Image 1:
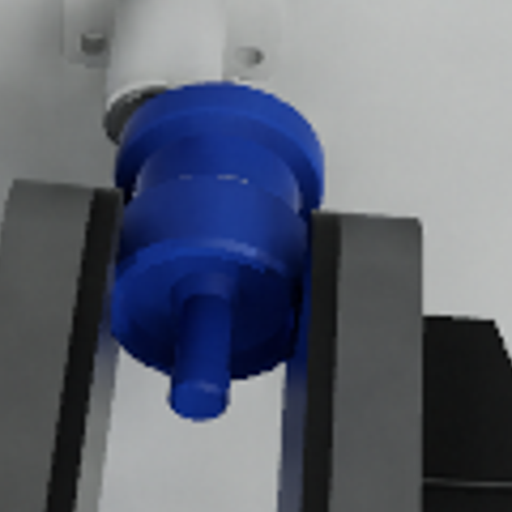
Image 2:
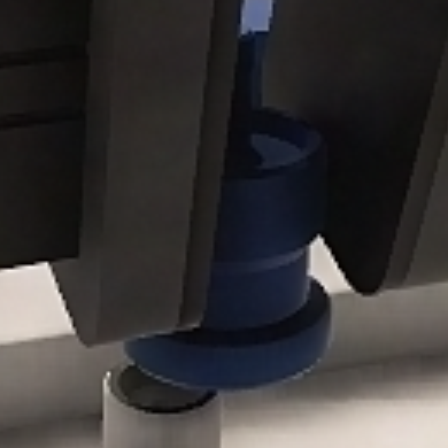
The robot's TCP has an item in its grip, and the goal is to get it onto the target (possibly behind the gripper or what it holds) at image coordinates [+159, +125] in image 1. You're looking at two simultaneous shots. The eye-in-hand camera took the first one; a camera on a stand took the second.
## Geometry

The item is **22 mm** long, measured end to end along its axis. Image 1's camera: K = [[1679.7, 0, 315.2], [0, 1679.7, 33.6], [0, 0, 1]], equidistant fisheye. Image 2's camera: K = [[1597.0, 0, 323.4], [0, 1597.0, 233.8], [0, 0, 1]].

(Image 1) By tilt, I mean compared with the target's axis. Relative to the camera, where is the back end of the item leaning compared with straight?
Toward the camera

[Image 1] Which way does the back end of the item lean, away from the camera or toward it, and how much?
Toward the camera, 5 degrees.

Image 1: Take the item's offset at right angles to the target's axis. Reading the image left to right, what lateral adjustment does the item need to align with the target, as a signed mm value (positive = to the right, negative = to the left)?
-4.4 mm

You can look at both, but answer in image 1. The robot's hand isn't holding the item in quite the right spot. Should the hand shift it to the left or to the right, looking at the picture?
It should shift it to the left.

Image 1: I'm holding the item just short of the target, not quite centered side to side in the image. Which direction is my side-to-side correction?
Leftward.
